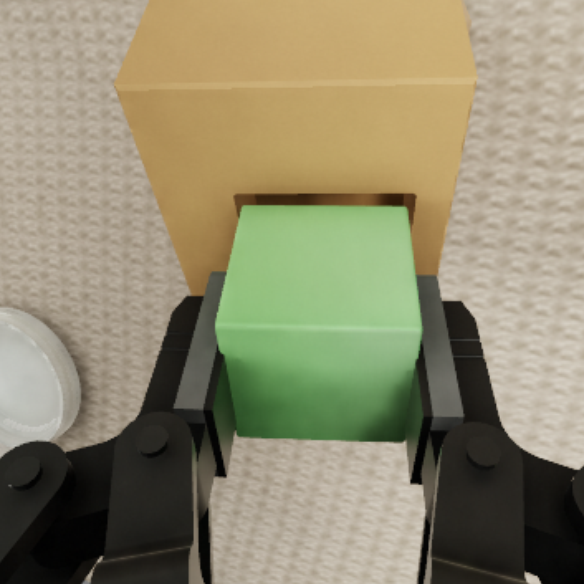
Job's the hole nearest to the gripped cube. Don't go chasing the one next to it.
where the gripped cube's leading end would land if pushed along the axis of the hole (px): [325, 241]
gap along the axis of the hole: 7.6 mm
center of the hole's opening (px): [326, 251]
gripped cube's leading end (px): [324, 265]
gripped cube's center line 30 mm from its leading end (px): [319, 366]
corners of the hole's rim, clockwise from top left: [232, 194], [416, 193], [402, 299], [255, 297]
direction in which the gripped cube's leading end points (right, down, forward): [0.06, -0.67, 0.74]

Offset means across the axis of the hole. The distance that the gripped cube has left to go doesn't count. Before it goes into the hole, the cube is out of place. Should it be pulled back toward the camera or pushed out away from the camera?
Pushed out

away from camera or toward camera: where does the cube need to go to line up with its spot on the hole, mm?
away from camera, 4.1 mm

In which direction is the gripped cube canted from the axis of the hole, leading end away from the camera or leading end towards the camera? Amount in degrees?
away, 10°

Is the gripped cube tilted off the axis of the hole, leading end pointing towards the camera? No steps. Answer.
no
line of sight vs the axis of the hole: 51°

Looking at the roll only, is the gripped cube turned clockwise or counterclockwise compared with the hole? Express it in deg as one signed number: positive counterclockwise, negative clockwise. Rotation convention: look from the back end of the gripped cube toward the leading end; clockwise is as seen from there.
-1

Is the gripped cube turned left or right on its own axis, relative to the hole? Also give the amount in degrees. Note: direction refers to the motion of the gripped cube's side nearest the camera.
right, 1°

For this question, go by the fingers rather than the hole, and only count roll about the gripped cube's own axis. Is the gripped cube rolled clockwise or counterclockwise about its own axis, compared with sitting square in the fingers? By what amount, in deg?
counterclockwise, 1°
